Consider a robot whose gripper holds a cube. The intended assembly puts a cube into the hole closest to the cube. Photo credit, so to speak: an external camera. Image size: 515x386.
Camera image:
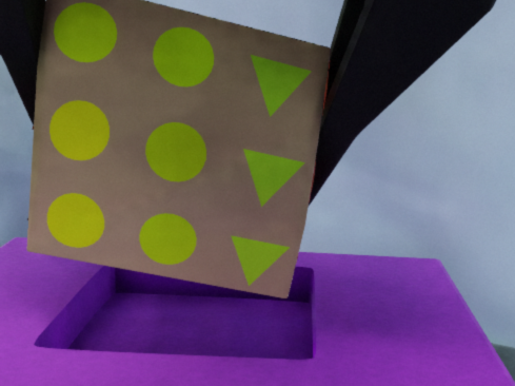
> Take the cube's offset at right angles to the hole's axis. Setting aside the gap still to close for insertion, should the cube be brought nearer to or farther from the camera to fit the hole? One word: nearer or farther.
nearer
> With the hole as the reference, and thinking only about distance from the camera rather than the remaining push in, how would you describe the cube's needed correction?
Closer to the camera
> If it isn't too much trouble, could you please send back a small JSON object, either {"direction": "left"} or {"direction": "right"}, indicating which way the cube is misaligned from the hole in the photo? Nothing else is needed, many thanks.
{"direction": "left"}
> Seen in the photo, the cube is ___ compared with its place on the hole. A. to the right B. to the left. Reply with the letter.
B
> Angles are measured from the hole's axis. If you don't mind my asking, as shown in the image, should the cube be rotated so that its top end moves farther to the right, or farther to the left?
Its top end should move 9.9° farther to the left.
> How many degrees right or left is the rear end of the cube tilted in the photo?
9.9° right.
